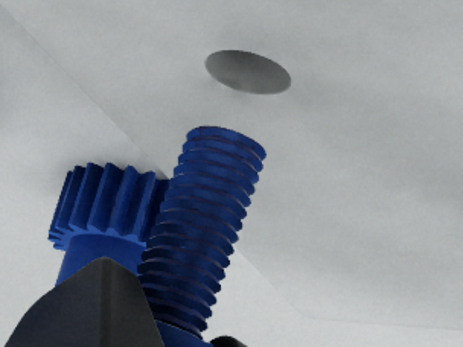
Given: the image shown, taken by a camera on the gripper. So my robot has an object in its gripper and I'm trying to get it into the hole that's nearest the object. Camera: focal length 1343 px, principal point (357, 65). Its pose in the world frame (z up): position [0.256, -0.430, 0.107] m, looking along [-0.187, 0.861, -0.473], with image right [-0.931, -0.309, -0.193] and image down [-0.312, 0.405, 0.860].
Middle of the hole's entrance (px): (247, 73)
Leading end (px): (227, 144)
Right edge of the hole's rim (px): (290, 85)
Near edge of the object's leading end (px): (231, 128)
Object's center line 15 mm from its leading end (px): (176, 285)
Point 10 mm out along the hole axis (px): (224, 160)
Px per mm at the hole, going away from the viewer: 4.3
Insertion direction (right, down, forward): [0.19, -0.86, 0.47]
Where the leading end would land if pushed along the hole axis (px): (249, 61)
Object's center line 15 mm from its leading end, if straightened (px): (189, 287)
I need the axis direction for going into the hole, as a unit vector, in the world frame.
[0.00, 0.00, -1.00]
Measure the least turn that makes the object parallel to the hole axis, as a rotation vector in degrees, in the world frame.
[2, -4, 0]
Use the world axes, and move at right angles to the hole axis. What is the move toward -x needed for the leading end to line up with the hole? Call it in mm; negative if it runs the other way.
0.5
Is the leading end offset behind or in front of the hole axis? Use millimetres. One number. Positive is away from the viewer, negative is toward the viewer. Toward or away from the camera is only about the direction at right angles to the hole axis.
-2.9
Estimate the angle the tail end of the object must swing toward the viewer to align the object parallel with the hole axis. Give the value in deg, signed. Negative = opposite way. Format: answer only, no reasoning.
2
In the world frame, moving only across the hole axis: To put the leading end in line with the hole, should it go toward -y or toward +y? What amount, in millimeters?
+y, 2.9 mm
